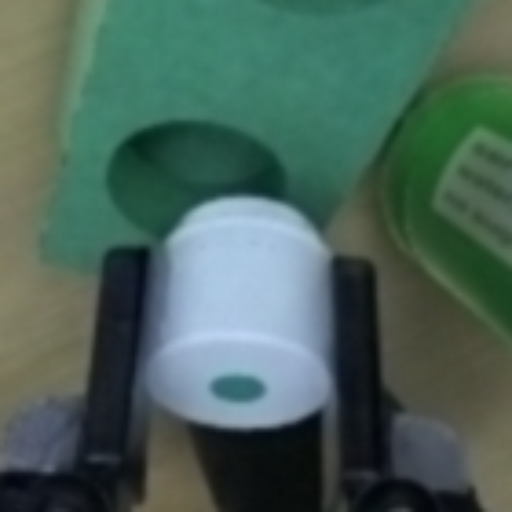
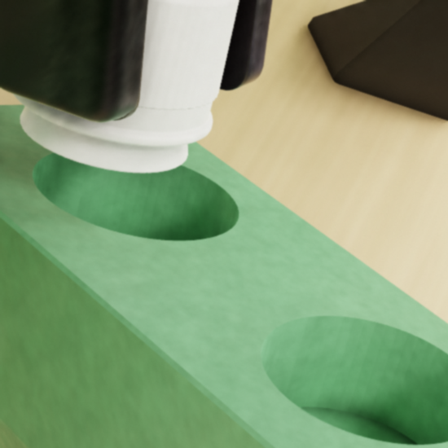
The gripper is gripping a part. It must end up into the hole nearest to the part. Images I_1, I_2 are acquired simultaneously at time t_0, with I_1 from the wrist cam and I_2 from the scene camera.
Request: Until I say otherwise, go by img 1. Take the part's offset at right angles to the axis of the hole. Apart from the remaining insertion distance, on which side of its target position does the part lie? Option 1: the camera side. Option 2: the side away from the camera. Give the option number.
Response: 2
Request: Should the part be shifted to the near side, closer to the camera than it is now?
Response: Yes
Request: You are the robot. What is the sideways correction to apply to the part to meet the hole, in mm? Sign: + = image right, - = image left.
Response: -9.8 mm
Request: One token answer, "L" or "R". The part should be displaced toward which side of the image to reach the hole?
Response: L
